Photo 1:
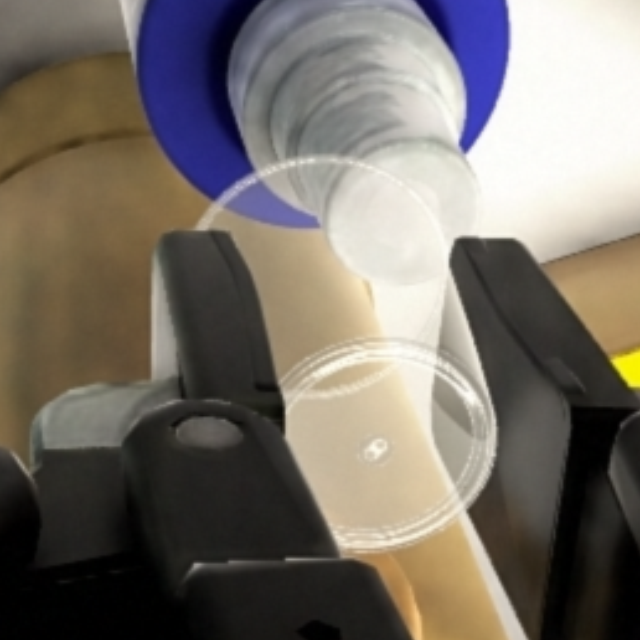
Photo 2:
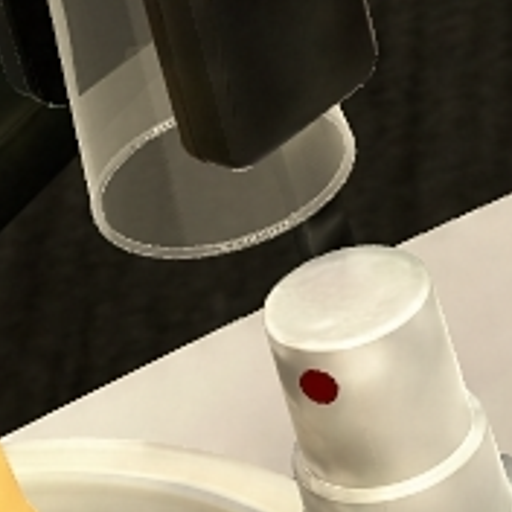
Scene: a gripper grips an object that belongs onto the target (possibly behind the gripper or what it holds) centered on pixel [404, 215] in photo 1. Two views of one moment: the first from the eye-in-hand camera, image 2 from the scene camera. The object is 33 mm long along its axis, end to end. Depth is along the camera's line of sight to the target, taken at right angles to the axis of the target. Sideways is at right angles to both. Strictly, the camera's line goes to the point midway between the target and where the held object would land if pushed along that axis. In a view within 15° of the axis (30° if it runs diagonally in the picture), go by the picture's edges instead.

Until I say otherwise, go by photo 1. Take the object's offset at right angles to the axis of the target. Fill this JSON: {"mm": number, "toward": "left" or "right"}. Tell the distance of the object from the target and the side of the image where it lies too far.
{"mm": 11, "toward": "left"}
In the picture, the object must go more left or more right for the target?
More right
